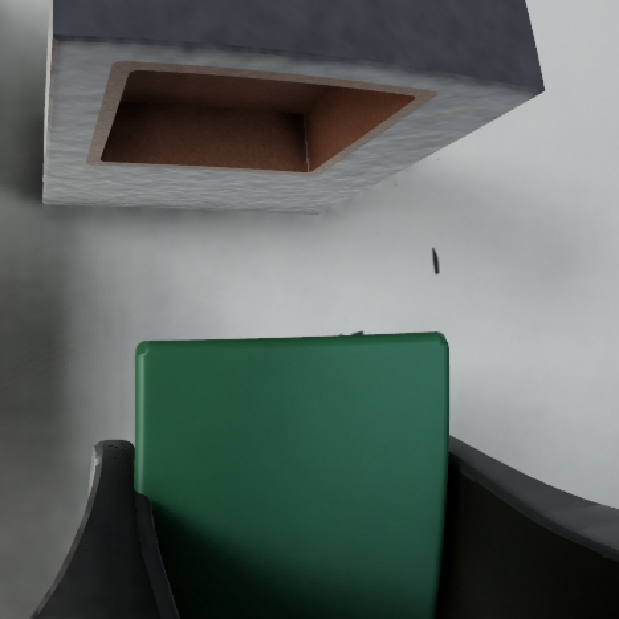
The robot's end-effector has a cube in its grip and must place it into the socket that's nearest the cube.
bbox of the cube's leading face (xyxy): [134, 330, 451, 345]
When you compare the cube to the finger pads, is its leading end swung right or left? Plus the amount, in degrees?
0°
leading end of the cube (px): [270, 340]
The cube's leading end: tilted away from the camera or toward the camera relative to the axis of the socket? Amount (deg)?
toward, 1°
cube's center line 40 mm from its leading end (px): [266, 555]
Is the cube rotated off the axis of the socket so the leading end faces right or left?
left
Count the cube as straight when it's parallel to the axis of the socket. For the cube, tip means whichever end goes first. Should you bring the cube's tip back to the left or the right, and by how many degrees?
The right, 2°
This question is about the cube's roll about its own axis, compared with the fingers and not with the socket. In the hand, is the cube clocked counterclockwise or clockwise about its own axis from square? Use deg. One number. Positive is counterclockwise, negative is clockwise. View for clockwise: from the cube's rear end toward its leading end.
+10
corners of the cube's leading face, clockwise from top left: [134, 340], [451, 330], [356, 339], [137, 345]
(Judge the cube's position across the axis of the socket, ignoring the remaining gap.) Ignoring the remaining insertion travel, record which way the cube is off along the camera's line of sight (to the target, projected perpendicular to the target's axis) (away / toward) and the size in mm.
Toward, 5 mm
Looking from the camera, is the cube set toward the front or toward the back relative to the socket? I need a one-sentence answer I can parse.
It is set toward the front.
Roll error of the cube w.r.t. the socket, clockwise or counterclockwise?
counterclockwise
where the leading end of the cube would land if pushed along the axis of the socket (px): [264, 121]
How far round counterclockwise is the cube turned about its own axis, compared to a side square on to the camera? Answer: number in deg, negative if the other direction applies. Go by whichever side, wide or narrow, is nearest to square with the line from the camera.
-11
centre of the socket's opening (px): [240, 131]
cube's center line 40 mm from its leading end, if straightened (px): [260, 556]
